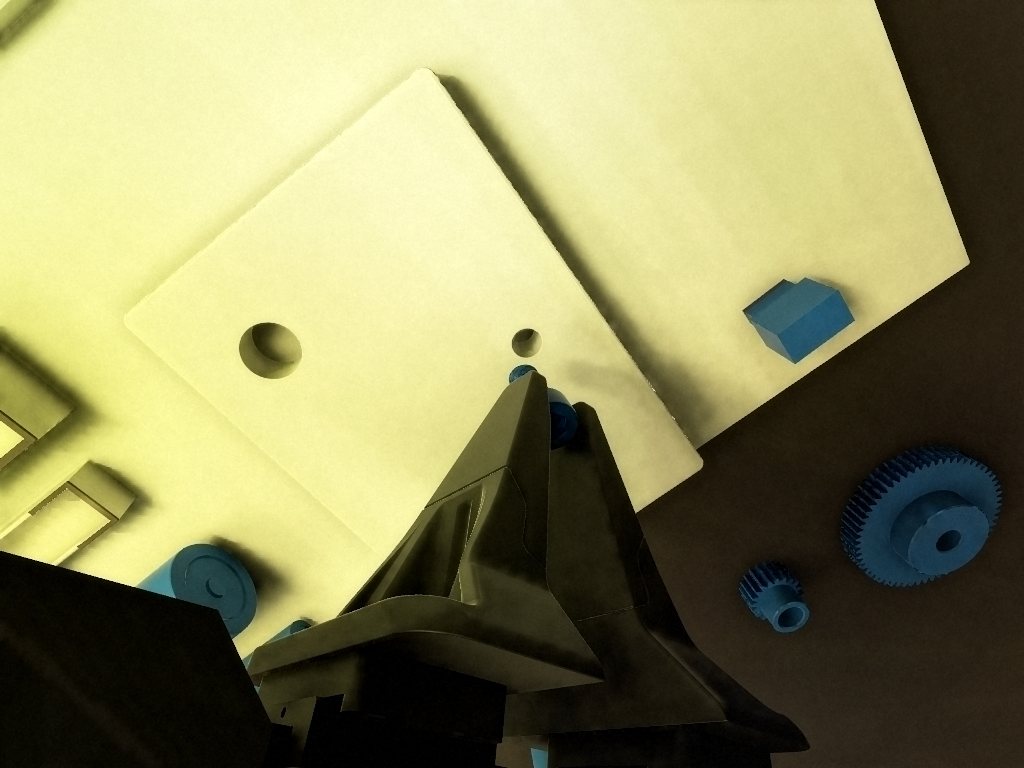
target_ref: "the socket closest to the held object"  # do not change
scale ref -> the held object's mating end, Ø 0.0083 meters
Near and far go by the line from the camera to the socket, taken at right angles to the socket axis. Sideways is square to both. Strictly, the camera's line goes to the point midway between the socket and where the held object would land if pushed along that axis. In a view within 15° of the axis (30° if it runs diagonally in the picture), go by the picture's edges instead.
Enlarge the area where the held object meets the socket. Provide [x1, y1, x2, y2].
[470, 310, 590, 430]
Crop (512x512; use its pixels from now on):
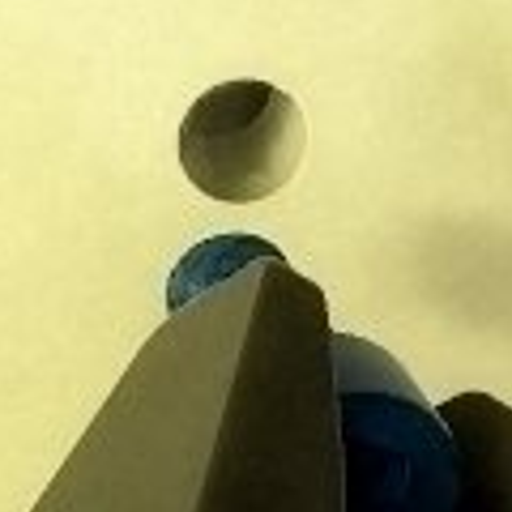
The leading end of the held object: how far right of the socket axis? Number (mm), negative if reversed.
-4.9
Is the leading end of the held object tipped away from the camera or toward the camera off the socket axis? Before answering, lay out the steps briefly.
If it were straight, the held object would be seen about 24° from end-on
It's seen about 28° from end-on
Its rear end leans 28 - 24 = 4° away from the camera, so its leading end points toward the camera
Answer: toward
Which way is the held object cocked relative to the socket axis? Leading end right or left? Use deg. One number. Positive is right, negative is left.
-4
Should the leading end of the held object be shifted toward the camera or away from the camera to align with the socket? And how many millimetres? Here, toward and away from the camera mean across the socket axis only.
toward, 1.8 mm
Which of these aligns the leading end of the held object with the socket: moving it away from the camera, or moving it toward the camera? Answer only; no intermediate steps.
toward
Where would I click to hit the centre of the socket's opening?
[243, 142]
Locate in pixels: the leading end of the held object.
[227, 287]
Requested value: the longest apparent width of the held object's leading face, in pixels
132 px
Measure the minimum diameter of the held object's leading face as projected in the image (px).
114 px
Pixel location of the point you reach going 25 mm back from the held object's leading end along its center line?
[334, 470]
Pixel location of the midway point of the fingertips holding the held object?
[313, 360]
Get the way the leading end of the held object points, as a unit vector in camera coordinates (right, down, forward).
[-0.22, -0.41, 0.88]
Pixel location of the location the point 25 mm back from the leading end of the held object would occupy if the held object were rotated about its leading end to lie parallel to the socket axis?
[296, 458]
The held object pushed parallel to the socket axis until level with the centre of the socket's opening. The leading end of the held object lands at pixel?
[189, 192]
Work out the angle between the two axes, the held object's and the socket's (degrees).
5°
